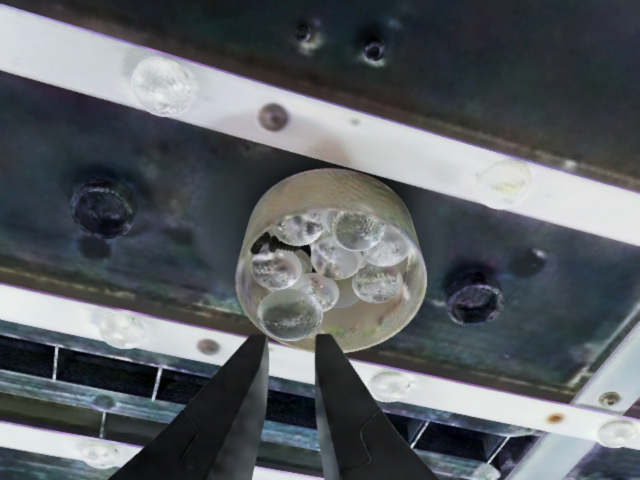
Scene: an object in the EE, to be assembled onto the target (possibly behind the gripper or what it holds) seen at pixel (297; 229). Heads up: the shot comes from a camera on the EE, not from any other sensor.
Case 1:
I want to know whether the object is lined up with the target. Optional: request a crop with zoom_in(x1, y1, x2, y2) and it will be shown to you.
zoom_in(200, 190, 420, 410)
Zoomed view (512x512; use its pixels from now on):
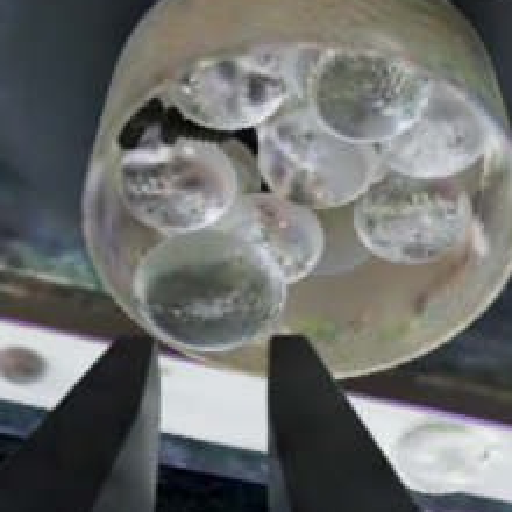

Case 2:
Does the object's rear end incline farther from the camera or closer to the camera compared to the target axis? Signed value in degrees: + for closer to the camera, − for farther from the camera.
-2

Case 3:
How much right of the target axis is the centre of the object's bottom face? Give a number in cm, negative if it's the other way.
-0.05
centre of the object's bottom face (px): (209, 284)
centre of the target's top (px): (226, 91)
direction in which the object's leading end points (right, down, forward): [-0.01, -0.62, 0.79]
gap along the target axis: 3.46 cm
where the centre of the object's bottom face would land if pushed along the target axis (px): (221, 91)
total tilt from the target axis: 2°
